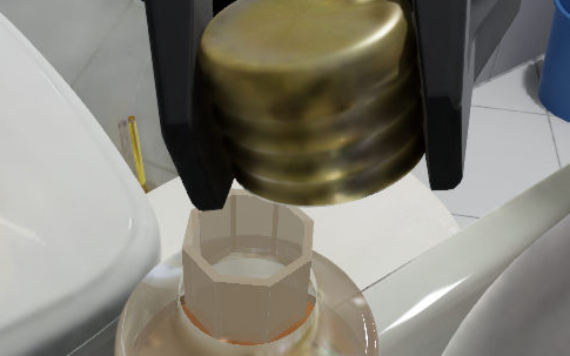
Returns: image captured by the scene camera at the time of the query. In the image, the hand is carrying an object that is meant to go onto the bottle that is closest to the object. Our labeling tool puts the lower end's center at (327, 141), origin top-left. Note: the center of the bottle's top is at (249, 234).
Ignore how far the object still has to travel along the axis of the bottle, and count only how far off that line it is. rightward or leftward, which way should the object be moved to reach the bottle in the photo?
leftward

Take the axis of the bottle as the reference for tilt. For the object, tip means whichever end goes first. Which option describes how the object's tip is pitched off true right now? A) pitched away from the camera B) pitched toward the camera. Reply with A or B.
B

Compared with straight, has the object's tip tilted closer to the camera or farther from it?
Closer to the camera.

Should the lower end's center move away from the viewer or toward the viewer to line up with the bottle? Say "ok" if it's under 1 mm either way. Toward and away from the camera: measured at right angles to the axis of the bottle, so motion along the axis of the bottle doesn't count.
Away

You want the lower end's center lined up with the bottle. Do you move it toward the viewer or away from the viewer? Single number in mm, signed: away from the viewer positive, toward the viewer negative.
3

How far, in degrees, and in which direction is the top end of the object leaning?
15° to the left
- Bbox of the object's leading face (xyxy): [230, 88, 429, 207]
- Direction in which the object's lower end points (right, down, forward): [0.20, 0.79, 0.58]
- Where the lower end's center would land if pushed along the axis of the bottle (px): (314, 252)
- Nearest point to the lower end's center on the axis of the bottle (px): (253, 122)
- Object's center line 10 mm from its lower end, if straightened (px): (335, 77)
